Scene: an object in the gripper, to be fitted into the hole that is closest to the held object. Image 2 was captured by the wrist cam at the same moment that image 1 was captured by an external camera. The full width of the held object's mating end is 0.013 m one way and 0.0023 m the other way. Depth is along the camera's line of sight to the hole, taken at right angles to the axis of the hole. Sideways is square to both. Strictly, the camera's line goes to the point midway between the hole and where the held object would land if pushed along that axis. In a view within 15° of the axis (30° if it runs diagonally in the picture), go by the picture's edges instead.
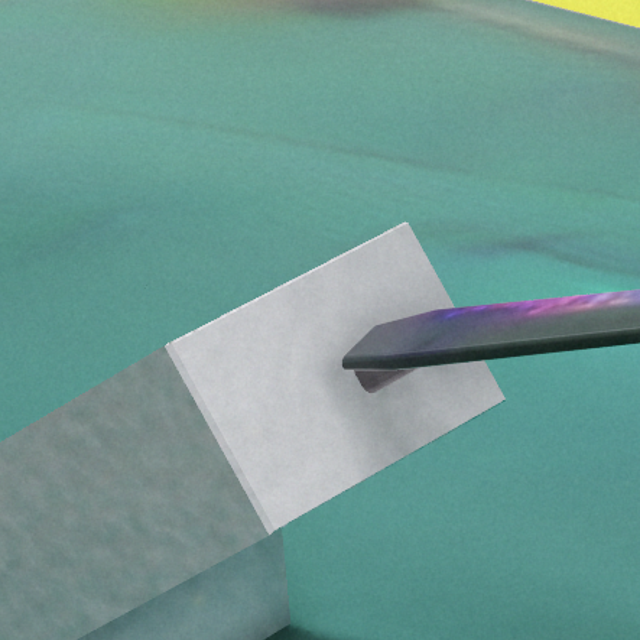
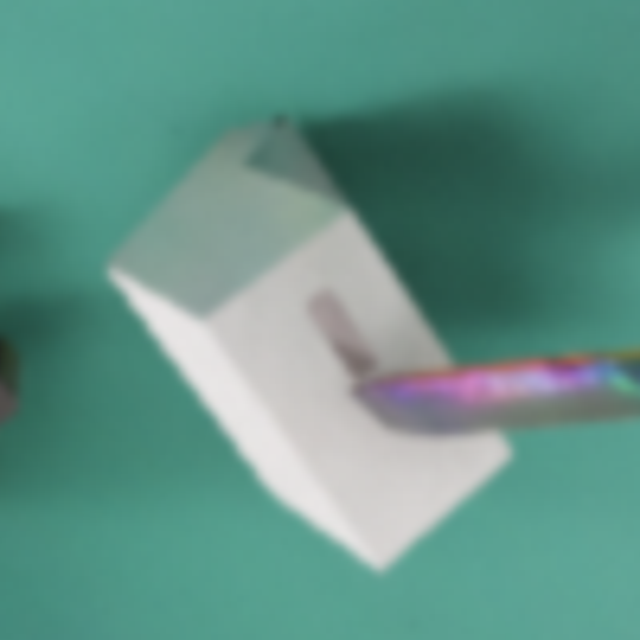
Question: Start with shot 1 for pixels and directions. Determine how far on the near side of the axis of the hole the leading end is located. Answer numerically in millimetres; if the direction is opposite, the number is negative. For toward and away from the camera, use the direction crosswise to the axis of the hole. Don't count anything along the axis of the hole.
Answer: 9.8

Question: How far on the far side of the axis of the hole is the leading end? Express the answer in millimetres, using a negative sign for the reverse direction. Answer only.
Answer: -9.8
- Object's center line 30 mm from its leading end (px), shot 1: [571, 324]

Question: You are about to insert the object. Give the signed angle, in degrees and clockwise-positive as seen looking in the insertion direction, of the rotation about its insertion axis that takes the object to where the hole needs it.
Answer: +10°

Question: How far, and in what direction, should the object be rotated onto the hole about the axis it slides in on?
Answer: 10 degrees clockwise
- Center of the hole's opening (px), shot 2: [342, 335]
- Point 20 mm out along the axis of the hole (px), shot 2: [400, 365]
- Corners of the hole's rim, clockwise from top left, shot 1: [349, 363], [421, 324], [439, 357], [367, 396]
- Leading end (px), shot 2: [373, 409]
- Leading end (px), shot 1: [361, 347]
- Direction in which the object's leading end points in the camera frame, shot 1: [-0.82, 0.08, 0.56]
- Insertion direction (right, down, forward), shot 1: [-0.66, 0.36, 0.66]

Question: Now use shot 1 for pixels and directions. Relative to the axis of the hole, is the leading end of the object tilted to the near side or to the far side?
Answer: Near side
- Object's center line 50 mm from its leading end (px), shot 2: [608, 385]
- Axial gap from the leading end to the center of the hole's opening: 5.1 mm
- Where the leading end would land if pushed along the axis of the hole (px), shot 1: [334, 362]
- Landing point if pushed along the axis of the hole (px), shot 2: [359, 400]
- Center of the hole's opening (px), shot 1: [395, 360]

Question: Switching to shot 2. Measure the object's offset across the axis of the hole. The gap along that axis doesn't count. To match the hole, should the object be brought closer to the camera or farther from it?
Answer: Closer
